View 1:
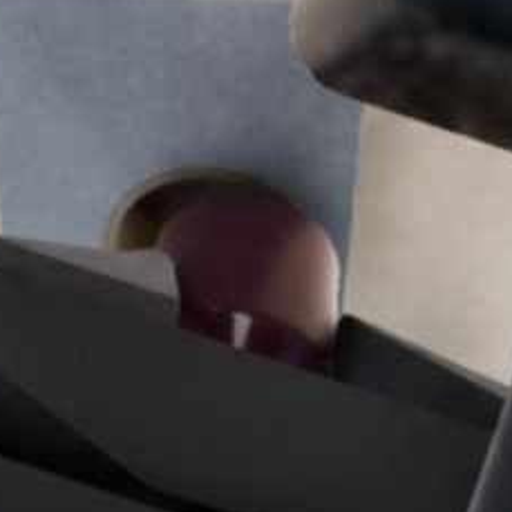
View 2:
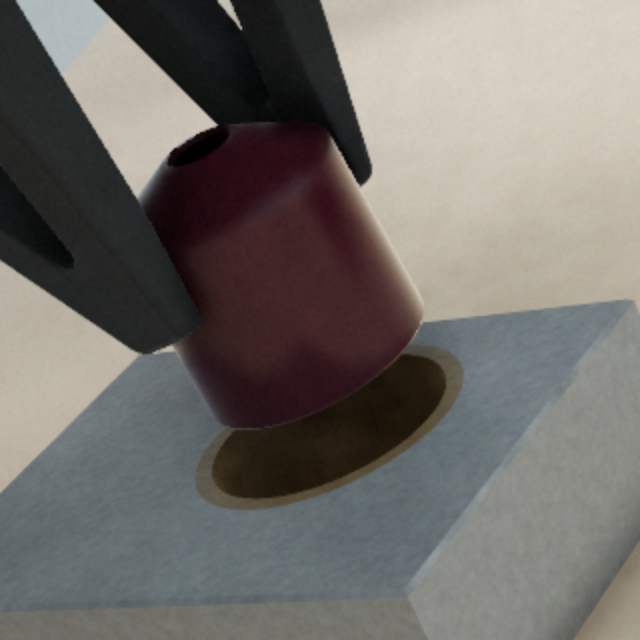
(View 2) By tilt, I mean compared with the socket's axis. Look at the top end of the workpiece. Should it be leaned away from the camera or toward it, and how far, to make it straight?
Away from the camera, 2 degrees

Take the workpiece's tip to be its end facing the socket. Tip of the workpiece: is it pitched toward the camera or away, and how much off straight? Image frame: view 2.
Away, 2°

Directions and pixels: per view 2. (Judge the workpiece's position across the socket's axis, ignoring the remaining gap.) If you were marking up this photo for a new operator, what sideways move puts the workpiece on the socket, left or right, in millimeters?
Left, 2.4 mm

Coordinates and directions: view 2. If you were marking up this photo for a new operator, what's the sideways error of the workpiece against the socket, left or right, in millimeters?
Right, 2.4 mm

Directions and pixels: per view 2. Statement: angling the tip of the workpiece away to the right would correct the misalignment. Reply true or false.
false

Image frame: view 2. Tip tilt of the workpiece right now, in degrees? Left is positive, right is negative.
-4°

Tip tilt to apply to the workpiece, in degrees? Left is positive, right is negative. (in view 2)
+4°

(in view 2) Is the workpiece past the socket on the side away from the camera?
Yes
